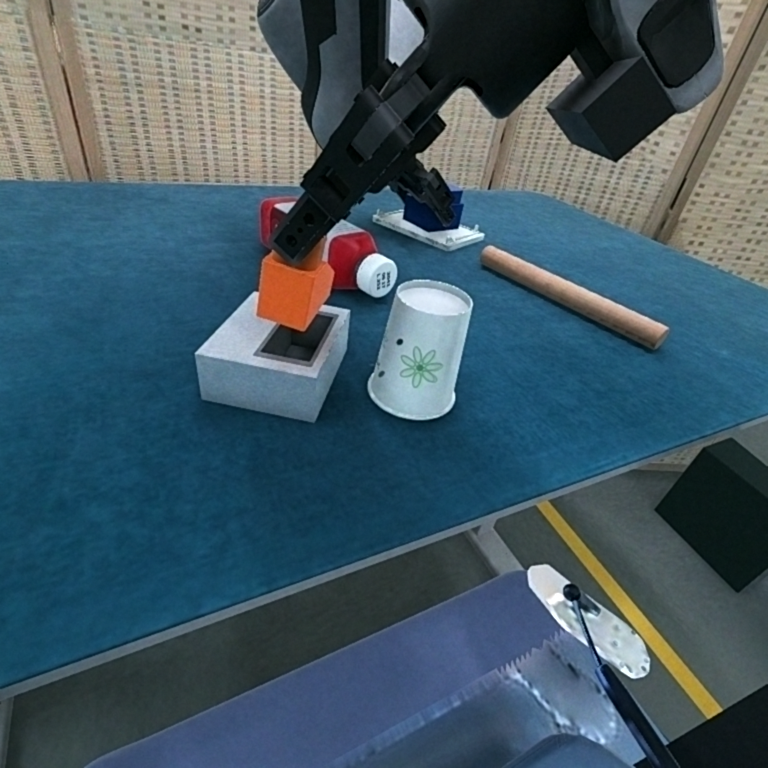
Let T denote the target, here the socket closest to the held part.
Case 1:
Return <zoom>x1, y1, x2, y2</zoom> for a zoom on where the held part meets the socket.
<zoom>200, 220, 390, 410</zoom>
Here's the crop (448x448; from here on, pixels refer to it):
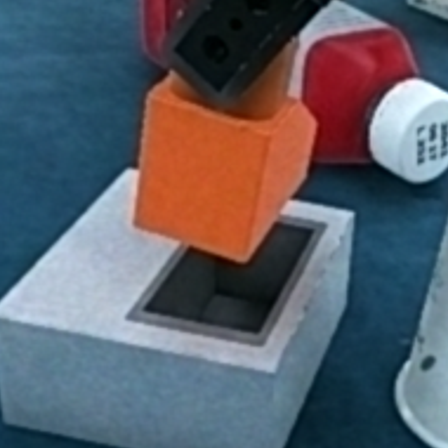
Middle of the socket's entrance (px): (235, 266)
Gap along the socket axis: 27.9 mm
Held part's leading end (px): (225, 199)
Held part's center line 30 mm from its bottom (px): (243, 103)
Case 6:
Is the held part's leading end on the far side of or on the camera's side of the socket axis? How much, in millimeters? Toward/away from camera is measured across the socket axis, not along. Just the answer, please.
Camera's side, 8.1 mm
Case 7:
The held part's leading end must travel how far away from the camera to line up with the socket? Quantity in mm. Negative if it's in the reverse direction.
8.1
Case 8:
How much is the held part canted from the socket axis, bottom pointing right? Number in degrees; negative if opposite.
-8
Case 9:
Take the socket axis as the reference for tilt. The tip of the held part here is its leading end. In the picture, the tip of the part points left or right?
left
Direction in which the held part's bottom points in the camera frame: [-0.27, 0.78, 0.56]
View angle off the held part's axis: 63°
